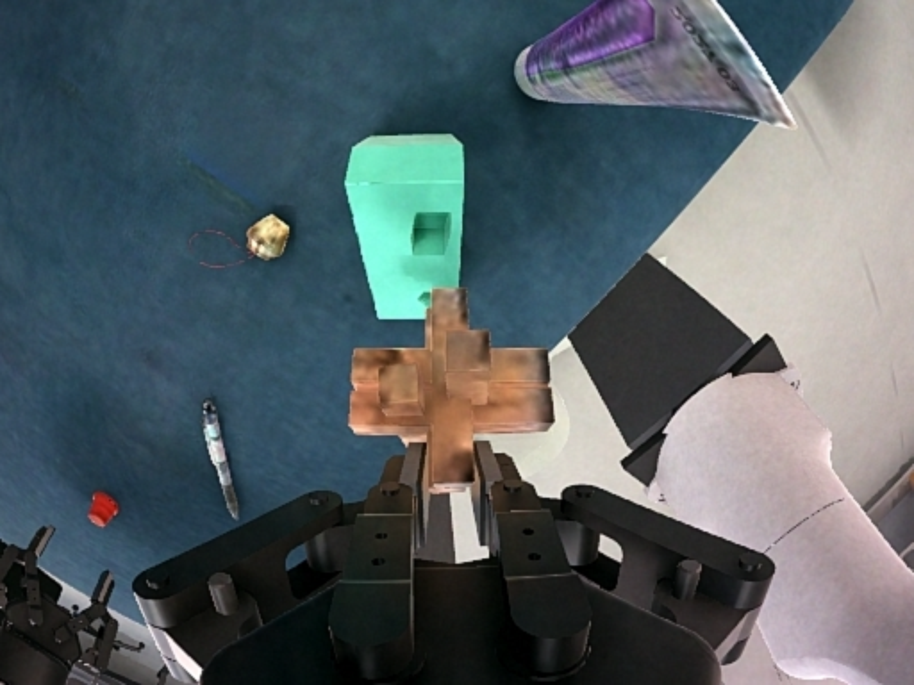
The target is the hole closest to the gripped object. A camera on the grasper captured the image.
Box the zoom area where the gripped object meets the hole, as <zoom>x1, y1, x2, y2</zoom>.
<zoom>180, 100, 610, 530</zoom>
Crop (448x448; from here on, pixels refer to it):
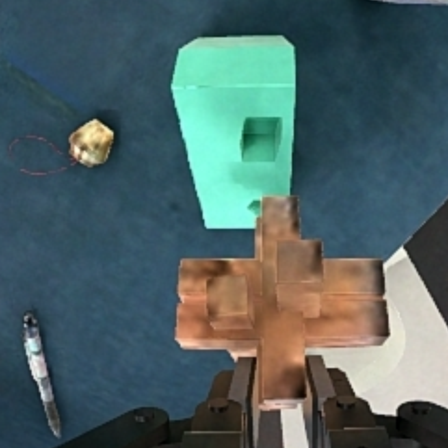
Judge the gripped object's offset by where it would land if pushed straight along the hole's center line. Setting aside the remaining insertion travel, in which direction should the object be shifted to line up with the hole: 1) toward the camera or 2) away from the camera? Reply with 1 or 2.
1
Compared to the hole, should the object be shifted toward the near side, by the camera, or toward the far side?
Toward the near side, 9.5 mm.
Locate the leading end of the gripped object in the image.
(276, 214)
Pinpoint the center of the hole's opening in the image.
(260, 141)
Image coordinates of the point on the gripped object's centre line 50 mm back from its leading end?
(278, 339)
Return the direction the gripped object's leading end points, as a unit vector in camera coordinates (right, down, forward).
[-0.02, -0.90, 0.44]
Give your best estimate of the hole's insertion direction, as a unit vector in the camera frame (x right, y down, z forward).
[-0.02, -0.90, 0.43]
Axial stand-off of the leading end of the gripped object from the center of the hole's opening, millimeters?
29.0 mm
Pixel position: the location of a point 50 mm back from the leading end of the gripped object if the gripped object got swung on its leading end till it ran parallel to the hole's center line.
(277, 339)
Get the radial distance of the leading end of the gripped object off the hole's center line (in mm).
11.4 mm
